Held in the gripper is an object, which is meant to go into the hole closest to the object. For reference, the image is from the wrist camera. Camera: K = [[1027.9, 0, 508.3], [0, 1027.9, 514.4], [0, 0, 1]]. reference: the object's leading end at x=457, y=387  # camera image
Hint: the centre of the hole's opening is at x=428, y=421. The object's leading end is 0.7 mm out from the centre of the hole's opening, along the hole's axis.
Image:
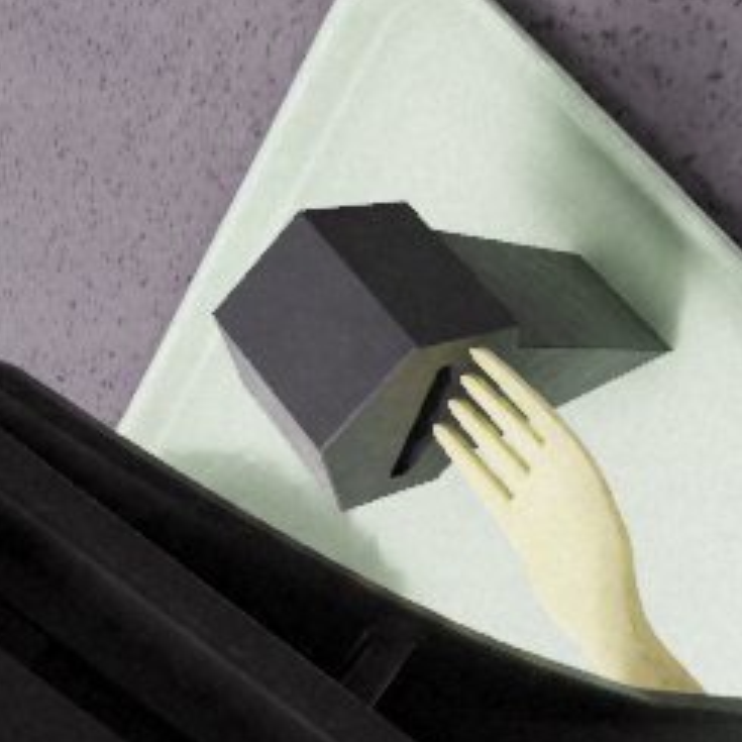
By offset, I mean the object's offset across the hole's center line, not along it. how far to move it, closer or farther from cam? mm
farther, 4.2 mm
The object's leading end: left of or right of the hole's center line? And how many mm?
7.8 mm right
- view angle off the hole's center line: 64°
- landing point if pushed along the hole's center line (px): x=455, y=384
